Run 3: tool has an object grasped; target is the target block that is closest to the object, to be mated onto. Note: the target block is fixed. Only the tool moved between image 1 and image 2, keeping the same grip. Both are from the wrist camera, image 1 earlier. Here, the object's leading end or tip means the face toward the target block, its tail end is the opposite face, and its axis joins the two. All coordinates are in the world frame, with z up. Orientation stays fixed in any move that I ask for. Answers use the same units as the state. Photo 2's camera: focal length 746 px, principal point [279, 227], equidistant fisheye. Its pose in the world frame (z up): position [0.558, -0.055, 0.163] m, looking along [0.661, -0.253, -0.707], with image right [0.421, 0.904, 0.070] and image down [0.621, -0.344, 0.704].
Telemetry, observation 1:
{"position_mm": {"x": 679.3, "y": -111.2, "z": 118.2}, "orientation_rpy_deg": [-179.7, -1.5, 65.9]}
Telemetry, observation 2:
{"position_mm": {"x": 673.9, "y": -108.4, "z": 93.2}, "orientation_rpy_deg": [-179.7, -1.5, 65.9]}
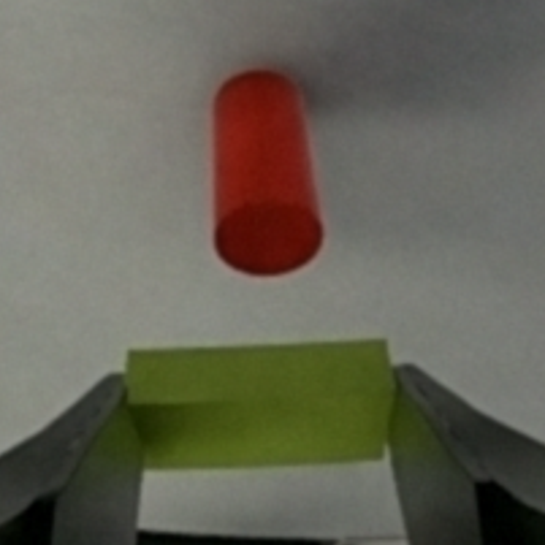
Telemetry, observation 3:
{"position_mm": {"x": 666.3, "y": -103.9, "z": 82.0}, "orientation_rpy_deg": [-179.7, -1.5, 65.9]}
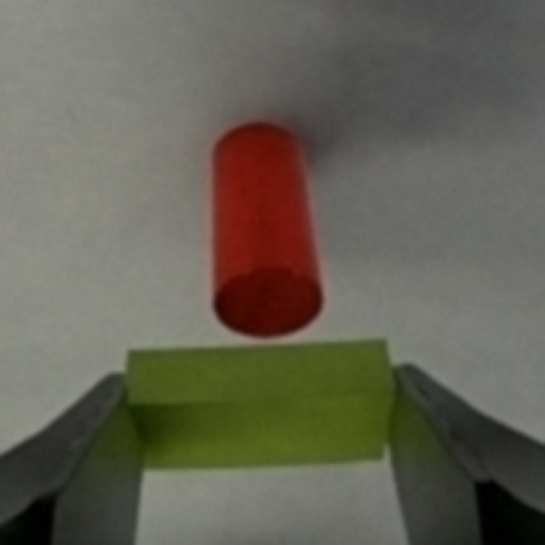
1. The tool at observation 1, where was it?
{"x": 679.3, "y": -111.2, "z": 118.2}
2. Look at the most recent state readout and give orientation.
[-179.7, -1.5, 65.9]
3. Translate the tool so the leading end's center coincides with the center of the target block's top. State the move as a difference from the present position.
{"x": -0.4, "y": 3.6, "z": -18.5}
